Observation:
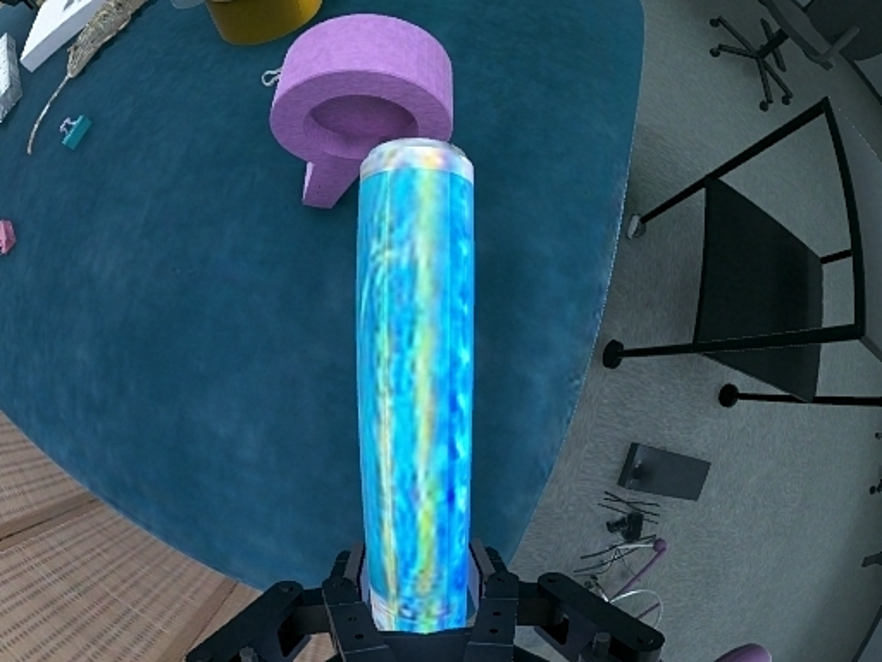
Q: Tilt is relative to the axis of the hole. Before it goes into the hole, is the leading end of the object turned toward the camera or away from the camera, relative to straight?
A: toward
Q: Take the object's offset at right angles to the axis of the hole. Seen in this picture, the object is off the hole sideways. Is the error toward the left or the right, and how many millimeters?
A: Toward the right, 25 mm
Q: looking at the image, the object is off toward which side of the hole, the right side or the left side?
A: the right side
